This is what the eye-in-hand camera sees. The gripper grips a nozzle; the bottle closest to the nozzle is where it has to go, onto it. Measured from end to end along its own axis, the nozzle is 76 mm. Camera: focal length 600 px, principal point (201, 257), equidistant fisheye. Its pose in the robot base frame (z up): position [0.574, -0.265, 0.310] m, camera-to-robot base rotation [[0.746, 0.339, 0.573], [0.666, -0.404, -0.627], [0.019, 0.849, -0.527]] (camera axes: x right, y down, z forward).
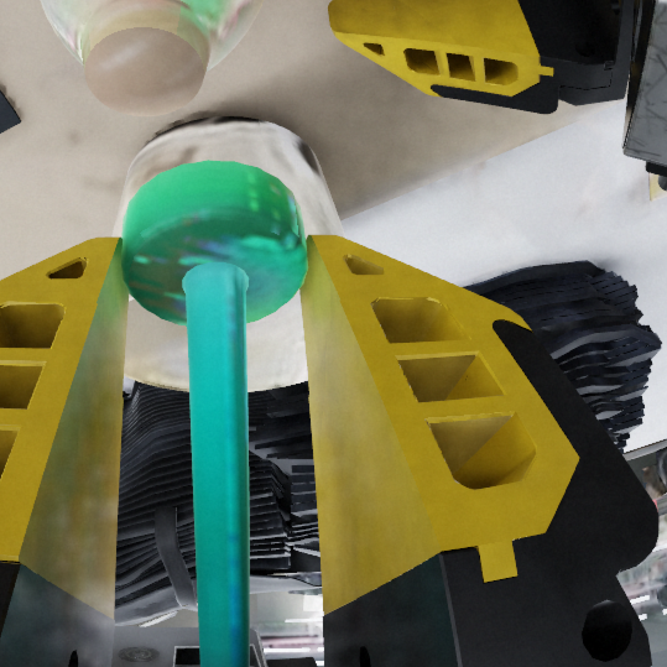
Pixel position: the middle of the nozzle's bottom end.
(212, 226)
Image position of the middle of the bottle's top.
(144, 74)
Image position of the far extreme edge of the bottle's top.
(145, 118)
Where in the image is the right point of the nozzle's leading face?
(300, 227)
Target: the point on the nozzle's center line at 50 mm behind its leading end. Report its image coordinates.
(225, 503)
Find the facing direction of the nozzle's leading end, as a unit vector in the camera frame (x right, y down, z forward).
[-0.02, -0.76, 0.65]
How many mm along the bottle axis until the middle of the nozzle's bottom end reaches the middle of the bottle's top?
31.4 mm
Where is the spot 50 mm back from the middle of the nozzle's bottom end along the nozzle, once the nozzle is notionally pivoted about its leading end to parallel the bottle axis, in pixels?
(222, 514)
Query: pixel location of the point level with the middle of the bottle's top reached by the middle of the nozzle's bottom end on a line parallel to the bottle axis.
(208, 104)
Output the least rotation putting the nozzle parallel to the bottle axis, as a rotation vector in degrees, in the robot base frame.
[7, 6, 0]
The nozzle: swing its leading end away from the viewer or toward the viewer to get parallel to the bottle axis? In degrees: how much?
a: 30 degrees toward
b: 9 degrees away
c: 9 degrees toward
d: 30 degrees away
c
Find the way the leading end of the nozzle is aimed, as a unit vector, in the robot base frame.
[0.10, -0.12, -0.99]
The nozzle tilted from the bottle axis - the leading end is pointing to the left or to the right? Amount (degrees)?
0 degrees
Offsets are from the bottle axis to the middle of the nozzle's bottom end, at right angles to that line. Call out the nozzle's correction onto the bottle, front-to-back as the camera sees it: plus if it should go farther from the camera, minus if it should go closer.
-8.0 mm
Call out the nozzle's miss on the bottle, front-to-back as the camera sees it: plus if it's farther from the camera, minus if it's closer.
+8.0 mm
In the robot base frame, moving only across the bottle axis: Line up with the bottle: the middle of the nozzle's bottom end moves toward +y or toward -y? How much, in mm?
-y, 2.2 mm
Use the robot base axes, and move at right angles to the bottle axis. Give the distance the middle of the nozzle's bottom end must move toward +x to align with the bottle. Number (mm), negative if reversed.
-15.3
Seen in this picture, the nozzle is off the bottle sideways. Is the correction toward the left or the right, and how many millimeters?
Toward the left, 13.3 mm
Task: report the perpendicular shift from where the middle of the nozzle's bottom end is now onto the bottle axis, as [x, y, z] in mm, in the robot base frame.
[-15.3, -2.2, 0.0]
